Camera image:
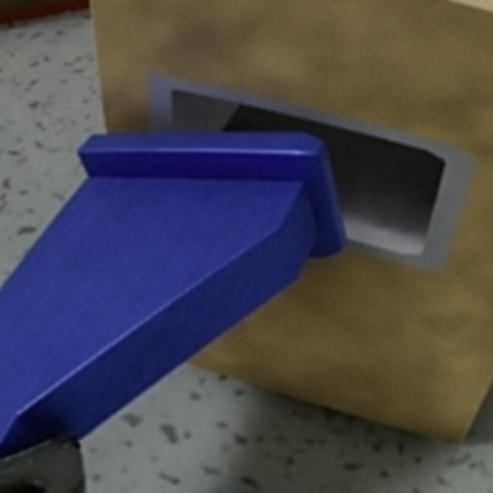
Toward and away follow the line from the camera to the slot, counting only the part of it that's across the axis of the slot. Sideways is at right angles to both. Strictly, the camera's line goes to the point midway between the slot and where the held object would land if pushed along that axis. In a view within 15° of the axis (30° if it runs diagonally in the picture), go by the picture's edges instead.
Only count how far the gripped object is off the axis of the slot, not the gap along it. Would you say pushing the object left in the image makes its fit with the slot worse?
Yes
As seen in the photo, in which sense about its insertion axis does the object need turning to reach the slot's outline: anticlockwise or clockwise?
clockwise
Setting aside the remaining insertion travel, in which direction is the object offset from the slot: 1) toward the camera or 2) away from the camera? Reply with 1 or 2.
2
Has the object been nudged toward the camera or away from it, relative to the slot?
Away from it
